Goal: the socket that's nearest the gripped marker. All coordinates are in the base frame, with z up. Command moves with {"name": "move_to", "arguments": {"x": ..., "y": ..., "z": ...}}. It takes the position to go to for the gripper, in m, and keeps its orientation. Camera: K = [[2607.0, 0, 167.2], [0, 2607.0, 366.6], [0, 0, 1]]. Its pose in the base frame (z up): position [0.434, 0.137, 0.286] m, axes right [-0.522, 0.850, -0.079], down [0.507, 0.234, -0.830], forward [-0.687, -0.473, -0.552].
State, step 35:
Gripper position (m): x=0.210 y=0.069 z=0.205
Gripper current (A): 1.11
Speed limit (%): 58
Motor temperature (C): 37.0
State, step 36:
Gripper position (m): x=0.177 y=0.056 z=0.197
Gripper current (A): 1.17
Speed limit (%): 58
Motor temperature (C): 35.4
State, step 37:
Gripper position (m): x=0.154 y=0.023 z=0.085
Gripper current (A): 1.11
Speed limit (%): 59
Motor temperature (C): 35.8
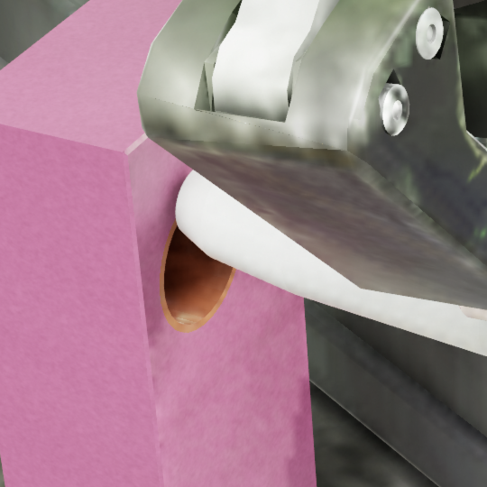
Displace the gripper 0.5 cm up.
{"name": "move_to", "arguments": {"x": 0.154, "y": 0.023, "z": 0.090}}
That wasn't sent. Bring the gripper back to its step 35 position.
{"name": "move_to", "arguments": {"x": 0.210, "y": 0.069, "z": 0.205}}
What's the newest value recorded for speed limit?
59%
